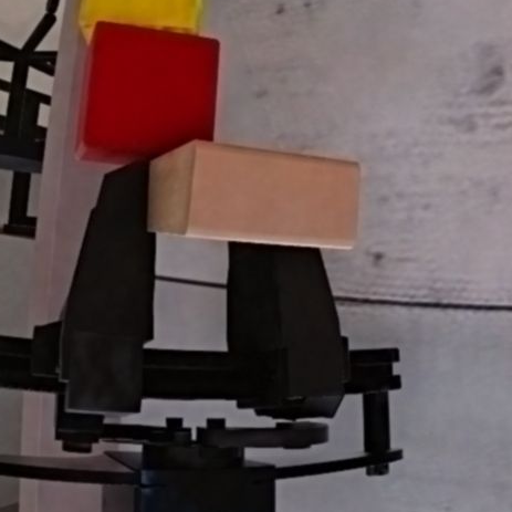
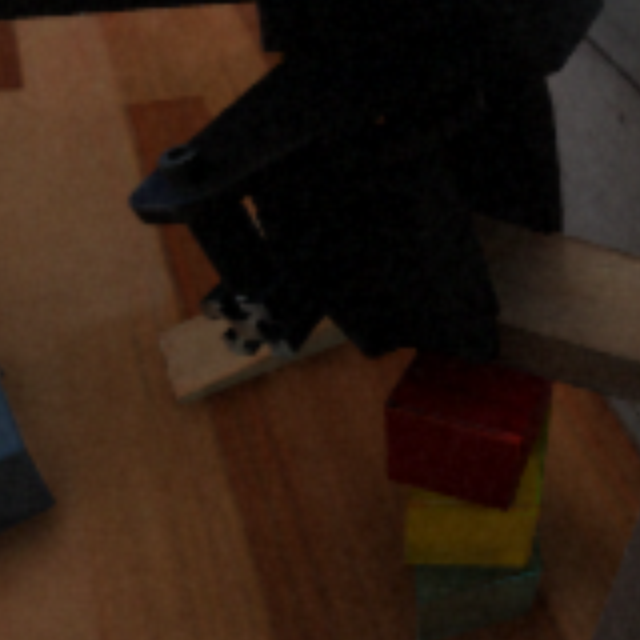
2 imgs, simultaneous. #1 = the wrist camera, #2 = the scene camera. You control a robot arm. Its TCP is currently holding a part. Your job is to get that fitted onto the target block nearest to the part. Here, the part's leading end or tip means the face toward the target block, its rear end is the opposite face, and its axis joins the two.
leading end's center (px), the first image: x=201, y=172
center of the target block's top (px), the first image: x=137, y=160
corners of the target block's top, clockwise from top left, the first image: x=80, y=145, x=213, y=161, x=181, y=172, x=73, y=159
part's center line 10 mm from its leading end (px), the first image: x=197, y=215
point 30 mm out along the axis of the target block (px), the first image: x=126, y=284
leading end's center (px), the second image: x=469, y=299
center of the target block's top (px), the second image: x=481, y=364
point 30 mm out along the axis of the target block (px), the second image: x=490, y=268
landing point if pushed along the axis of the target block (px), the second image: x=469, y=305
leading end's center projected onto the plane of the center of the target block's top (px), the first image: x=202, y=163
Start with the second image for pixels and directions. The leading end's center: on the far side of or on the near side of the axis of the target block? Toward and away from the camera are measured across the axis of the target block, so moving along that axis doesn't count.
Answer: far side
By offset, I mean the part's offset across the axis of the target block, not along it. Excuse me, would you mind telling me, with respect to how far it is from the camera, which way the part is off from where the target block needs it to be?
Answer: Too far from the camera
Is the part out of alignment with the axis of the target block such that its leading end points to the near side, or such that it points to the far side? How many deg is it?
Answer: far side, 0.9°
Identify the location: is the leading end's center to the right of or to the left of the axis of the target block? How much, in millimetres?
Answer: left, 3.6 mm
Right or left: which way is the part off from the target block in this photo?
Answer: It's off to the left.
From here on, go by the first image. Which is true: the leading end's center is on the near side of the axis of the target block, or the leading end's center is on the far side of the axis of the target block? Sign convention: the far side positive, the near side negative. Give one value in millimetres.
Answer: -5.6
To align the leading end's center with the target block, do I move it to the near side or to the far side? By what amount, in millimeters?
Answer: far side, 5.6 mm
